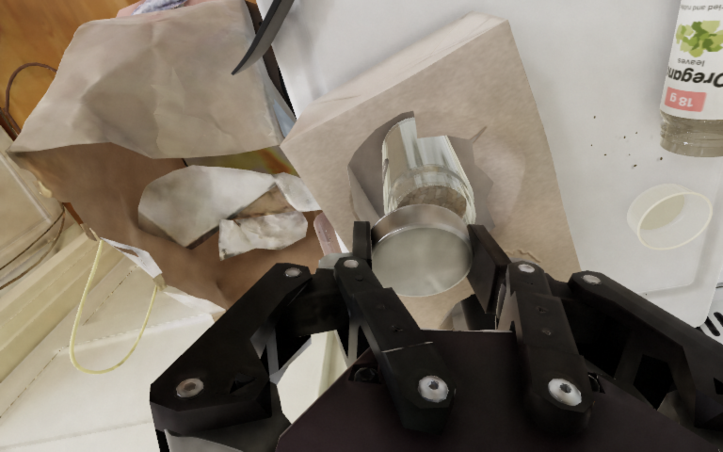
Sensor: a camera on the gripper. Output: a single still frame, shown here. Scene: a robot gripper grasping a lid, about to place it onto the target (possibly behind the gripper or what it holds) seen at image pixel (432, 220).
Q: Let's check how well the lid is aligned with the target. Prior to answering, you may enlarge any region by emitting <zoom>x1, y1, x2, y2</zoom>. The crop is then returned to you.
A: <zoom>330, 120, 530, 320</zoom>
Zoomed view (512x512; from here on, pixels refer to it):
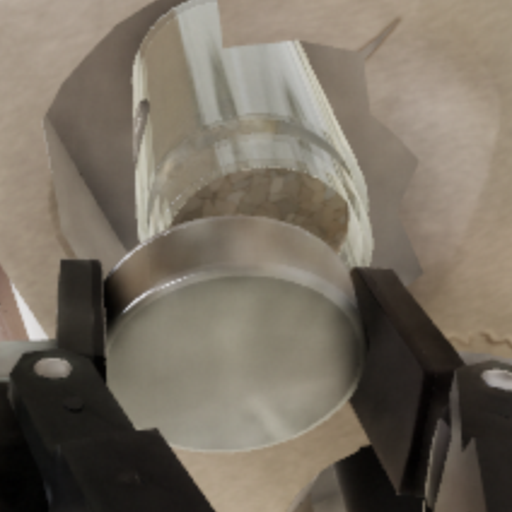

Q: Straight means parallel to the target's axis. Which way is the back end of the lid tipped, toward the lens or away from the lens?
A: Away from the lens

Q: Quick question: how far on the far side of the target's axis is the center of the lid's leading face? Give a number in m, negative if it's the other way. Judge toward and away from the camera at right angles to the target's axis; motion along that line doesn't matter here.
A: +0.0044

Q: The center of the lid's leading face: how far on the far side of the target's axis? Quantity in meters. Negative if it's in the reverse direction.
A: +0.0044
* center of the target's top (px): (260, 257)
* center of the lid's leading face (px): (222, 315)
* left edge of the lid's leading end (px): (96, 339)
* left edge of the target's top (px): (152, 279)
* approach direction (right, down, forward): [0.03, -0.53, 0.85]
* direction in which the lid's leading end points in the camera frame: [-0.01, -0.66, 0.76]
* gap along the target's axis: 0.0090 m
